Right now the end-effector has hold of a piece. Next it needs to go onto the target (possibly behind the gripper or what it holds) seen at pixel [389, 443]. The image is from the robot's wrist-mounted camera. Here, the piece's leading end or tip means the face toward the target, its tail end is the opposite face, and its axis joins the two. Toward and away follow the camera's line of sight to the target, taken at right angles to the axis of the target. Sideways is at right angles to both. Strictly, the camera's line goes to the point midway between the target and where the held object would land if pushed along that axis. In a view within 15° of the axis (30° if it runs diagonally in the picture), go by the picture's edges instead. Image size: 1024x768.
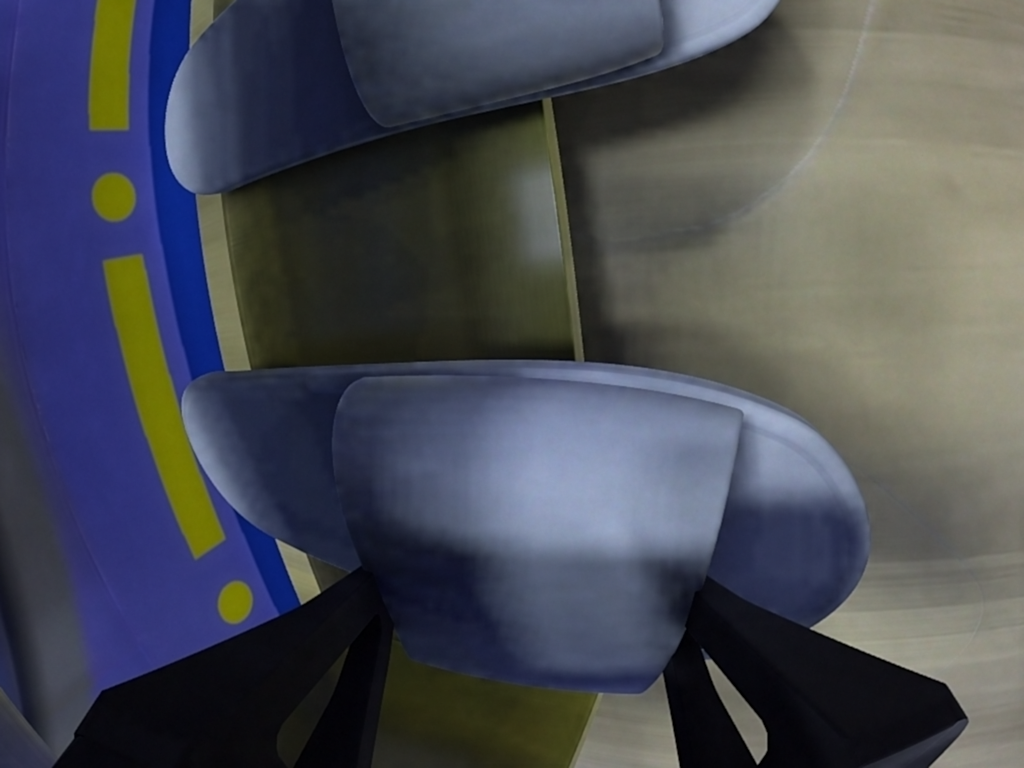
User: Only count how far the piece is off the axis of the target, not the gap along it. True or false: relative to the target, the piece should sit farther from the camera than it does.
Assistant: True
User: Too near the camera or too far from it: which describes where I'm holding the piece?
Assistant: Too near the camera.
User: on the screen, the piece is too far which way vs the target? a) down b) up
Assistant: a
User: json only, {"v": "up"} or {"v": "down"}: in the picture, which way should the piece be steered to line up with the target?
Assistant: {"v": "up"}
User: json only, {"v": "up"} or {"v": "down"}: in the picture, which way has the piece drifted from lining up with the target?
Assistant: {"v": "down"}
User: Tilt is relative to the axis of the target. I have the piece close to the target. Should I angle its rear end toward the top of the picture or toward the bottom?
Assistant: Top
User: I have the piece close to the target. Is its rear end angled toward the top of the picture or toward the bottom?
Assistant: Bottom
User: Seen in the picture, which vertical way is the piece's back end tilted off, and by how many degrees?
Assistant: Down, 8°
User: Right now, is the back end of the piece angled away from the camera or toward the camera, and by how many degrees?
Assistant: Away from the camera, 8 degrees
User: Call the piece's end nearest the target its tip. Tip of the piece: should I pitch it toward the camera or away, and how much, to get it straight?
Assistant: Away, 8°
